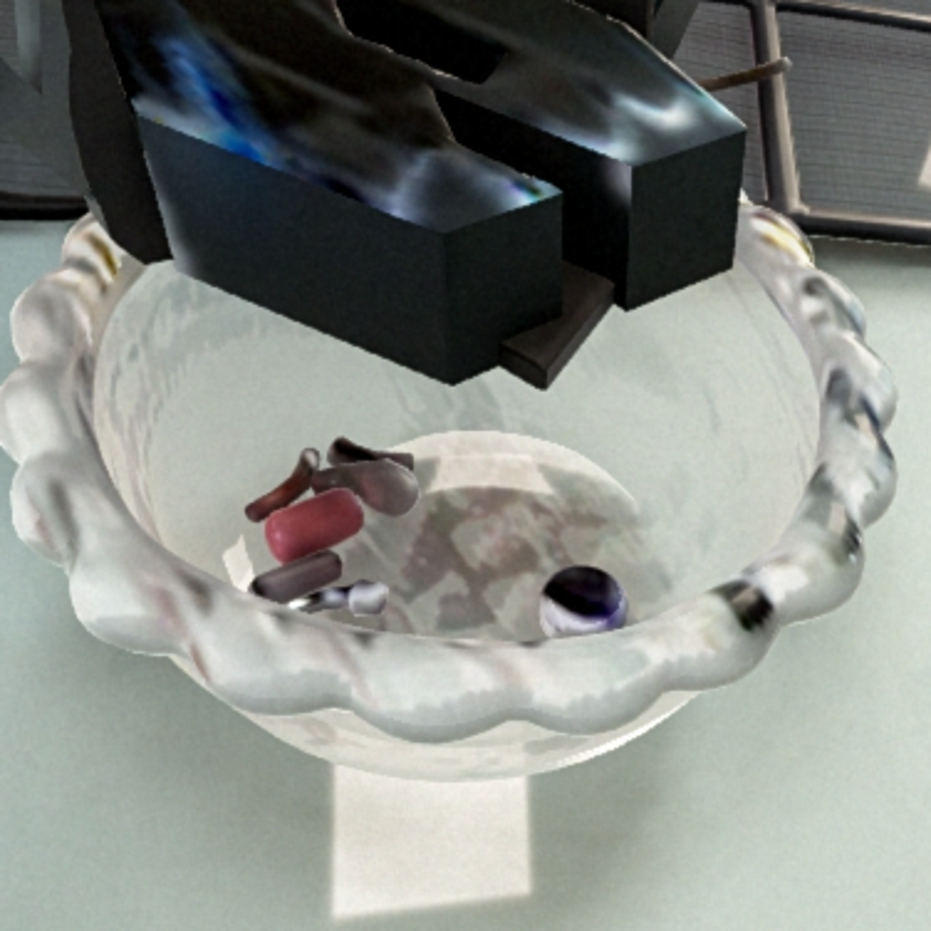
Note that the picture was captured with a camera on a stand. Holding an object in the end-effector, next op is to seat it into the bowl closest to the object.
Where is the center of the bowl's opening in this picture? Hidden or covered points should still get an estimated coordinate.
(480, 336)
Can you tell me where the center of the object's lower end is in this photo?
(421, 212)
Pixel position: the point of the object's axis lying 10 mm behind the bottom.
(420, 127)
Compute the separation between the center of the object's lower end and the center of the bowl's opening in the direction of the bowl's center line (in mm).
11.7
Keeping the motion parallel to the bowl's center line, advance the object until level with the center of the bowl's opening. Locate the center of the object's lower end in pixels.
(421, 301)
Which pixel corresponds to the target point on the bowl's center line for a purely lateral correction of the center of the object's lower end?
(483, 247)
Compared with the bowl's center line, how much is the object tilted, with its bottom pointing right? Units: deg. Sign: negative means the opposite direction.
0.4
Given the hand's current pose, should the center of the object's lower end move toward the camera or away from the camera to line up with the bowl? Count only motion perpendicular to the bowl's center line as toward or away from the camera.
Toward
